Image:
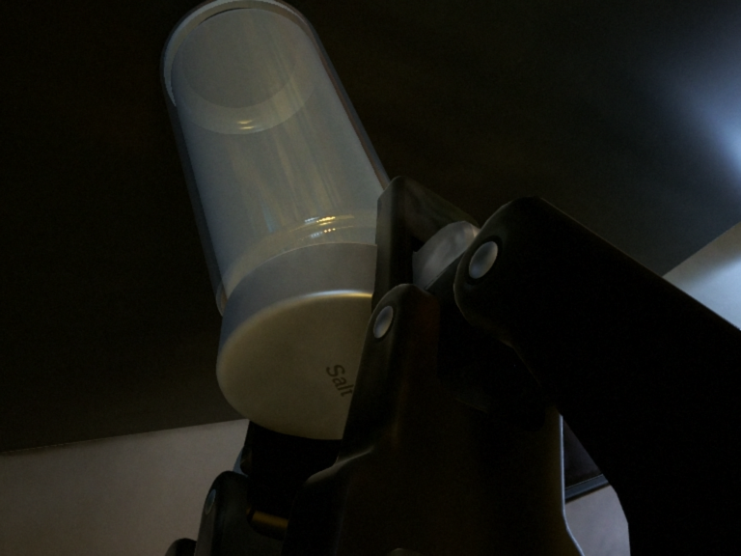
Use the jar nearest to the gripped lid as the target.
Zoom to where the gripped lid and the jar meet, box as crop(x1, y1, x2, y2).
crop(140, 110, 550, 520)
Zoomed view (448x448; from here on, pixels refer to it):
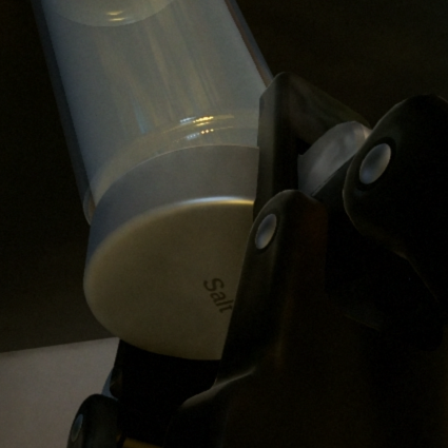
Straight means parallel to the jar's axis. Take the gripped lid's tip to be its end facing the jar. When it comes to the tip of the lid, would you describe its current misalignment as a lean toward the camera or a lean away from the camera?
Away
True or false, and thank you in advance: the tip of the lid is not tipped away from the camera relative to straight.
False
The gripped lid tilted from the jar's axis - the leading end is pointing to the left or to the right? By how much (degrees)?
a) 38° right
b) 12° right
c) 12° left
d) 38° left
b
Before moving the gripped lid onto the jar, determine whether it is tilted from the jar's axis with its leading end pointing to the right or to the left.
Right
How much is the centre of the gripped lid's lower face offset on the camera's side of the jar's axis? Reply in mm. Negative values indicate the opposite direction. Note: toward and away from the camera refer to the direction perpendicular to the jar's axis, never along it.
0
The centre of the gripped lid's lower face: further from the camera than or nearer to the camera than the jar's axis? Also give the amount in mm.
0 mm
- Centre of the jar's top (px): (202,195)
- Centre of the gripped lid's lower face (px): (216,234)
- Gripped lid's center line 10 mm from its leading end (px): (219,279)
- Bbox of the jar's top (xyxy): [90, 122, 304, 252]
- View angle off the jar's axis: 61°
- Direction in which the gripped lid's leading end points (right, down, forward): [-0.09, -0.70, 0.71]
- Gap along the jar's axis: 9 mm
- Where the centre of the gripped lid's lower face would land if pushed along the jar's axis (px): (201,194)
